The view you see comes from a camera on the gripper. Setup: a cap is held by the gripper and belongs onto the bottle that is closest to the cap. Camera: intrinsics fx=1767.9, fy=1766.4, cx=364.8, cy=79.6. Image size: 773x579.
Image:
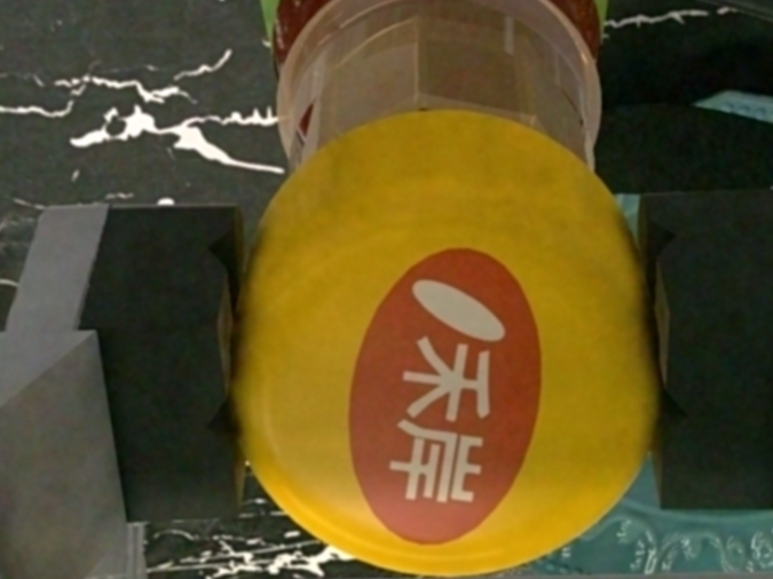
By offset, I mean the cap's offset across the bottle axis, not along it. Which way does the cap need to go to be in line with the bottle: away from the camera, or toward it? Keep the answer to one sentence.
It needs to go away from the camera.

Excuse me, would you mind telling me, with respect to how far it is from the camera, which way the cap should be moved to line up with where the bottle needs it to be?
Farther from the camera

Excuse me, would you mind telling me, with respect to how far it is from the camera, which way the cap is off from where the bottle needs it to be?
Too near the camera

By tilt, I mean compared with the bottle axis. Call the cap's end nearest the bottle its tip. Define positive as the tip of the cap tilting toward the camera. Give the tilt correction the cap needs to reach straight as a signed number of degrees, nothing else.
12
